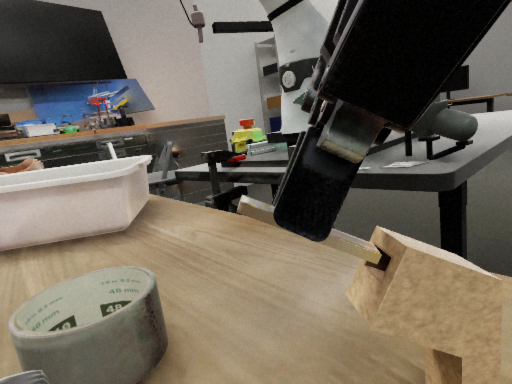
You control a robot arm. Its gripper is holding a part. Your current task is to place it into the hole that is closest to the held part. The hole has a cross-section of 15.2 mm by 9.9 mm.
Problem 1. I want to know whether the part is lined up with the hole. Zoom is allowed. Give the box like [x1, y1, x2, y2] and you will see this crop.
[330, 190, 470, 330]
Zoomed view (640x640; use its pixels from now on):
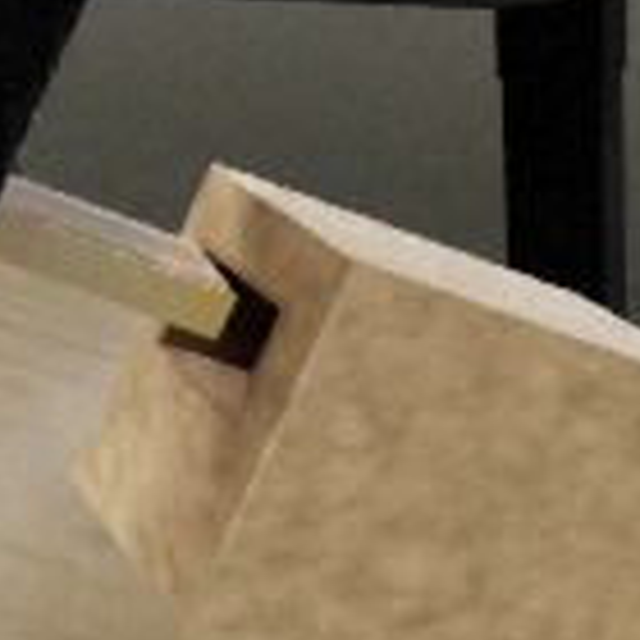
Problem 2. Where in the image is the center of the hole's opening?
(216,326)
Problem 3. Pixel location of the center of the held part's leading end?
(211,292)
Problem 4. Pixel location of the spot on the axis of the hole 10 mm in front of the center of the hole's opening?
(116,292)
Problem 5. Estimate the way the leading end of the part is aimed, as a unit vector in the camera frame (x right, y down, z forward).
[0.94, 0.35, 0.03]
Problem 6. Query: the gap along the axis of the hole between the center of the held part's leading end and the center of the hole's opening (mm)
3.7
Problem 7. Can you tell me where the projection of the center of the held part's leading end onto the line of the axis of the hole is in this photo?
(180,314)
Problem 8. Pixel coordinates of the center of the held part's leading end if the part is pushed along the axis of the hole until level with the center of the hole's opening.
(249,305)
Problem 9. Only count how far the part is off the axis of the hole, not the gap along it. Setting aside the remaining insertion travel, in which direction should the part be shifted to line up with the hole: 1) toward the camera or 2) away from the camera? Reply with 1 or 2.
2
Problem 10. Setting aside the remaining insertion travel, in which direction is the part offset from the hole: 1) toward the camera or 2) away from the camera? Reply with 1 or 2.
1
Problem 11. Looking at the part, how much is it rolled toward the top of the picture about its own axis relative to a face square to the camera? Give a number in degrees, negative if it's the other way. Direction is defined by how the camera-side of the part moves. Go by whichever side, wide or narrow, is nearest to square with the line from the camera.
-20
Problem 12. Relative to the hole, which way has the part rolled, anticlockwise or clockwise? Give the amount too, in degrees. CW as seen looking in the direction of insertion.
9° clockwise
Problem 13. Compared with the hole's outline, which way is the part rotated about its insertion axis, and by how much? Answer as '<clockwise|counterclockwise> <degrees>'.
clockwise 9
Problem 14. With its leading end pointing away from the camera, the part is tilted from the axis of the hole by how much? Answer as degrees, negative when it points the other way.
-7
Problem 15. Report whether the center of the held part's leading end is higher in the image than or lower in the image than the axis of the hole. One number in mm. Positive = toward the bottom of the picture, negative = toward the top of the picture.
-2.7
